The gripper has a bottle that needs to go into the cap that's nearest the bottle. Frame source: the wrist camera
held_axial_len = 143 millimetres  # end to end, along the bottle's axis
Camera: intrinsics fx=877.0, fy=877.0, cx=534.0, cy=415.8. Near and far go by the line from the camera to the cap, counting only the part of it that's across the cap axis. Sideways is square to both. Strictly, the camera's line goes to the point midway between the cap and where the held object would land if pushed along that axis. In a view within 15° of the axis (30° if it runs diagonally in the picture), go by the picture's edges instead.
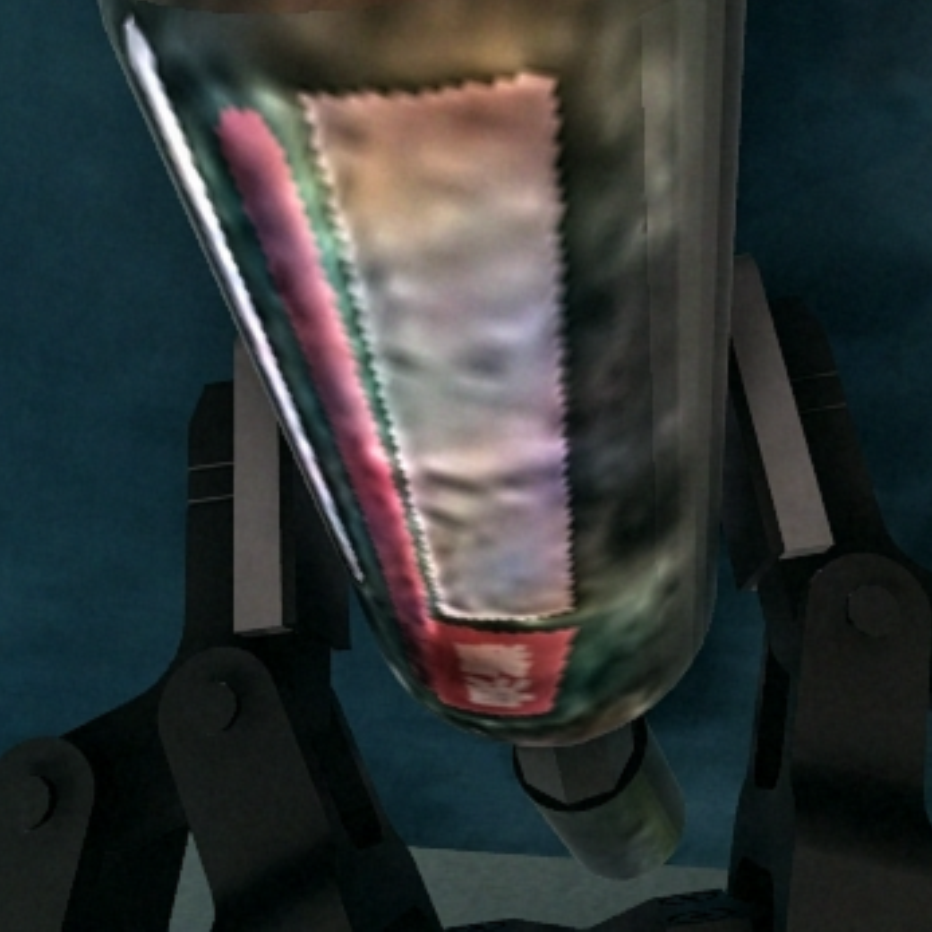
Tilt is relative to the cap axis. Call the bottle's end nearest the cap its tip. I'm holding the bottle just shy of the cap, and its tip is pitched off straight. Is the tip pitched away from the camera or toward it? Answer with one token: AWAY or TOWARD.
AWAY
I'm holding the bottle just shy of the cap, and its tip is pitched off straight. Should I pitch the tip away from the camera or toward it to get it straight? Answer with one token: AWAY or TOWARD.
TOWARD
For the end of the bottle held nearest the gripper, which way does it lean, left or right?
right
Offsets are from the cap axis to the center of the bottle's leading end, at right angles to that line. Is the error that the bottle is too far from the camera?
No
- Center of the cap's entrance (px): (578, 741)
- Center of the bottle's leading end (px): (573, 744)
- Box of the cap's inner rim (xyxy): [520, 686, 637, 802]
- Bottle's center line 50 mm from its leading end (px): (545, 590)
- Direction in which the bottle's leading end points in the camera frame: [0.11, 0.71, 0.69]
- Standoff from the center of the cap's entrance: 5.5 mm
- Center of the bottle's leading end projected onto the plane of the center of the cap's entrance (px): (582, 758)
